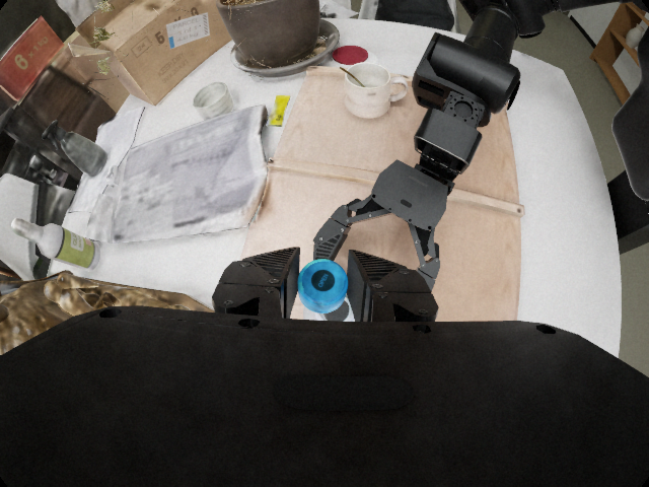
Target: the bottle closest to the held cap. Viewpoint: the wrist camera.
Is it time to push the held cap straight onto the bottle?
Not yet. Swing the held cap's tail end 8° to the left and 14° toward the bottom of the picture, pivoting on its leading end. Move the held cap 6 mm to the right and 10 mm toward the bottom of the picture. Then push it straight on.
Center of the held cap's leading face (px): (322, 290)
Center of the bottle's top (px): (334, 308)
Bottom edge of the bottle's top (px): (334, 325)
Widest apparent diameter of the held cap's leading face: 48 px
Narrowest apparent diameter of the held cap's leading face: 44 px
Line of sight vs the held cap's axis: 21°
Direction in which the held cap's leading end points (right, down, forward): [-0.04, 0.52, 0.85]
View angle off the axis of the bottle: 5°
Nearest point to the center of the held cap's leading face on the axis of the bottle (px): (332, 306)
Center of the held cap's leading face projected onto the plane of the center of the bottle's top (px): (325, 295)
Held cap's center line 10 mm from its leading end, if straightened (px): (320, 288)
